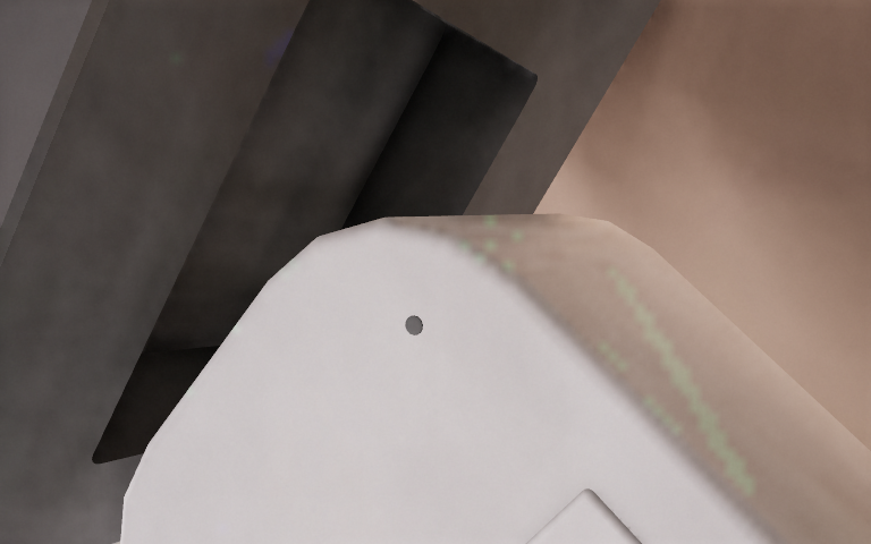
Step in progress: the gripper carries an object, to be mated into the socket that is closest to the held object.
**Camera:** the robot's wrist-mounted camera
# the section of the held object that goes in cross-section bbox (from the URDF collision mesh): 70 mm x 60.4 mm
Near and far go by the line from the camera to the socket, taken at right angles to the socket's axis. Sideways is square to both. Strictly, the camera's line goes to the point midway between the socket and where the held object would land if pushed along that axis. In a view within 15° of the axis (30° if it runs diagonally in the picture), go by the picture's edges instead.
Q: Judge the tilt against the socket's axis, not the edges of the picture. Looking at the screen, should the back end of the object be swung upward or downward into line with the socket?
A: upward
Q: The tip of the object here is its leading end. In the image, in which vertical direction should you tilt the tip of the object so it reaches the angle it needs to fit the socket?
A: Down
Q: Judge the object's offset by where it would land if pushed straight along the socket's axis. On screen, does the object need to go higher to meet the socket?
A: Yes
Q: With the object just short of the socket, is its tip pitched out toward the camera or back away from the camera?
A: Out toward the camera
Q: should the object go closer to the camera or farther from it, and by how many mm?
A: farther from the camera, 1 mm
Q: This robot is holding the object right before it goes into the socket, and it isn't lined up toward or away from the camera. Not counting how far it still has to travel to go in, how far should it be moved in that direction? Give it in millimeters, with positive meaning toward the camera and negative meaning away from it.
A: -1 mm
